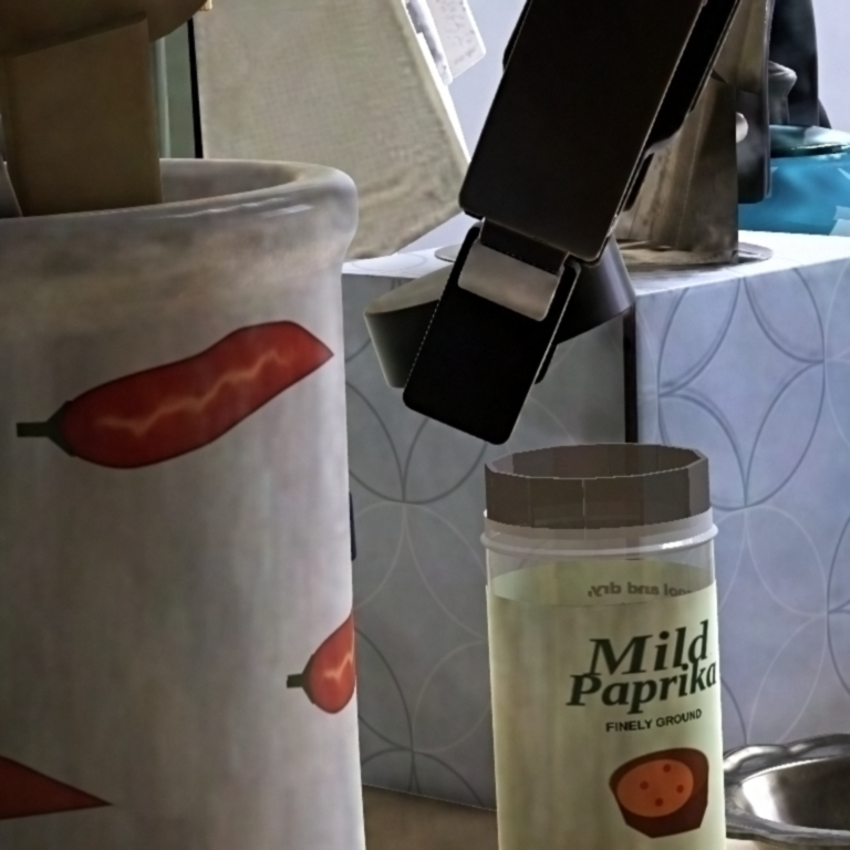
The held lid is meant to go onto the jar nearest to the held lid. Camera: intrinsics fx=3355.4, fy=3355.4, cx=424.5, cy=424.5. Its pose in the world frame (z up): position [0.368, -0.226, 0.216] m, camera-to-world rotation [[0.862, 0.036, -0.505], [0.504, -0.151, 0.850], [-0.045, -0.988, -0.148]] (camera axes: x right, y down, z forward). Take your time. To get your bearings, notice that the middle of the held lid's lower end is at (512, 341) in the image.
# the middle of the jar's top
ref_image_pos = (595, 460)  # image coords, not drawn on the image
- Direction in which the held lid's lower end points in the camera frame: [0.33, 0.93, 0.16]
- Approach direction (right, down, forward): [0.05, 0.99, 0.15]
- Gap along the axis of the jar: 27.8 mm
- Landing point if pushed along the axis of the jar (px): (517, 482)

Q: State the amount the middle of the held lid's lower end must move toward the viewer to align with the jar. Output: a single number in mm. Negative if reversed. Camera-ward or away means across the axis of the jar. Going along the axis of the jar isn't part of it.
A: -22.8

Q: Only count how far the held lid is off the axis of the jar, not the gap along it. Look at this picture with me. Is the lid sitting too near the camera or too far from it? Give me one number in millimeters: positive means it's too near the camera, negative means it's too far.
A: +22.8 mm

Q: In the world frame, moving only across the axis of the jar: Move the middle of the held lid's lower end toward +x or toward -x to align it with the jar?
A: +x

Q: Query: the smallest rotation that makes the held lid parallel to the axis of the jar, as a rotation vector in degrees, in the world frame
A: [-9, 14, 0]

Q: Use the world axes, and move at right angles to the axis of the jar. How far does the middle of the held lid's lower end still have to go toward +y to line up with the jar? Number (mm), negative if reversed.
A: 27.5

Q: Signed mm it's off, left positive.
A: 15.7 mm

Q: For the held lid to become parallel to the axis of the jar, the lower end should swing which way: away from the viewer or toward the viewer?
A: Toward

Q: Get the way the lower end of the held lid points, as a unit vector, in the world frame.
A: [0.24, 0.16, -0.96]

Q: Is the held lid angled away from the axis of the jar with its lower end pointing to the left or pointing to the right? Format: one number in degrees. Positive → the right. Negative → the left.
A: 16.7

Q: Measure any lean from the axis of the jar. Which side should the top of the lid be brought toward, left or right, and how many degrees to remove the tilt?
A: Right, 16.7°

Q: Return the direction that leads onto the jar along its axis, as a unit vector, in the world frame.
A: [0.00, 0.00, -1.00]
